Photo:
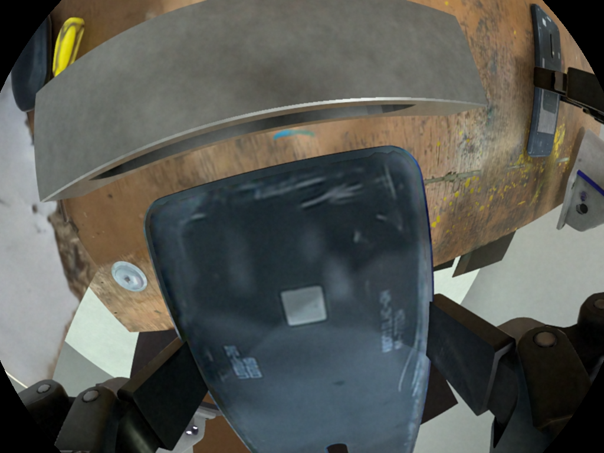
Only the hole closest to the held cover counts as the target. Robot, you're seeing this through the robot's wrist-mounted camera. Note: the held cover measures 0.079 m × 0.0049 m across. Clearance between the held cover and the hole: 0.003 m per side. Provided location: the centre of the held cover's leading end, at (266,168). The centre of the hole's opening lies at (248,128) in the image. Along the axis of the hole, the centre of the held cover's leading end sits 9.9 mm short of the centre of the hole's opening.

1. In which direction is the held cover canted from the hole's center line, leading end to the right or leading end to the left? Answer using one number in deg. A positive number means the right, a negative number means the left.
1
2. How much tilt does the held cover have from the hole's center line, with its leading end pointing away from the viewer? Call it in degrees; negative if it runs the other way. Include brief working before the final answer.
Leading end at (266,168)
50 mm back along its center line: (306,343)
If it were straight, that would be at (306,332)
The difference has a component of 11.8 px toward the viewer
At about 2.07 px/mm, that's 11.8 / 2.07 = 5.7 mm
Its tail end leans asin(5.7 / 50) = 7° that way, so its leading end points away from the viewer
So: 7
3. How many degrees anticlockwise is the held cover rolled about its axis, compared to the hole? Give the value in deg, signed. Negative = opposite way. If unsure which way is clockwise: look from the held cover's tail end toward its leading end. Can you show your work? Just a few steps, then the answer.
Across its leading end, its midline runs from (155,200) to (394,145)
Matched to the hole, that would run from (145,200) to (386,149)
So it's rolled about 9° anticlockwise
So: 9
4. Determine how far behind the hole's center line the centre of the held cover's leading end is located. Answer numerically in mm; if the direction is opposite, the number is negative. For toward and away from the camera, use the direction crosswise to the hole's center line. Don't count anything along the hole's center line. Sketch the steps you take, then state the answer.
Leading end at (266,168), hole at (248,128)
Gap along the axis ≈ 9.9 mm
Pushed straight in, it lands at (258,130)
Its miss has a component of 4.8 px away from the viewer
Scale that way ≈ 0.93 px/mm
Offset = 4.8 / 0.93 = 5.2 mm
So: 5.2
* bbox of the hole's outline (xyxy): [91, 104, 416, 178]
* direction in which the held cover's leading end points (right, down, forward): [-0.21, -0.97, -0.11]
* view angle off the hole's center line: 76°
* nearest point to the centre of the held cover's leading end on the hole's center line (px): (256,169)
